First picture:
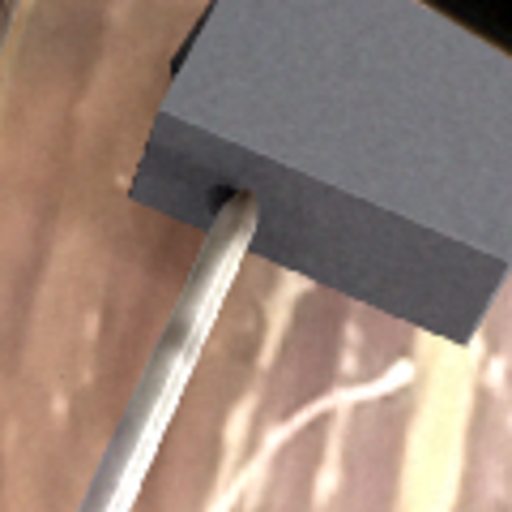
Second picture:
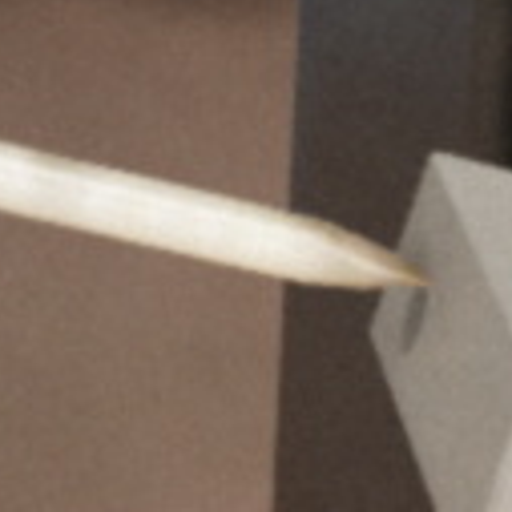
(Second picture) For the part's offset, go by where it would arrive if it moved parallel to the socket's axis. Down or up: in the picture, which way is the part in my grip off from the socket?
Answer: up

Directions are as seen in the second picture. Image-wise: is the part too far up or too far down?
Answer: Too far up

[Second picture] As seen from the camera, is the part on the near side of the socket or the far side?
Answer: near
